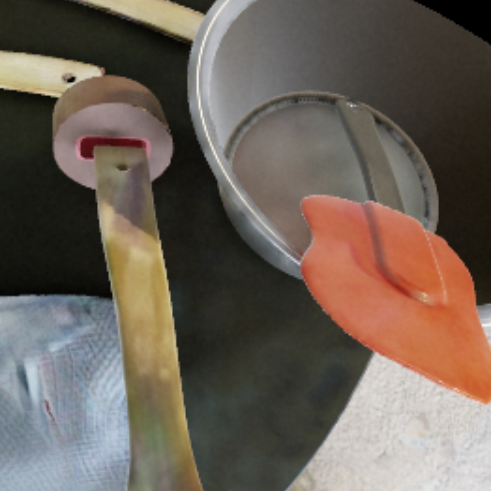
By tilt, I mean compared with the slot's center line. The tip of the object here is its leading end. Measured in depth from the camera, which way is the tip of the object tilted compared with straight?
Toward the camera
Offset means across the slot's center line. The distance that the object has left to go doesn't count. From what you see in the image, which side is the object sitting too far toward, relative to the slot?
The right
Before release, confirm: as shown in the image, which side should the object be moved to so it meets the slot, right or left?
Left
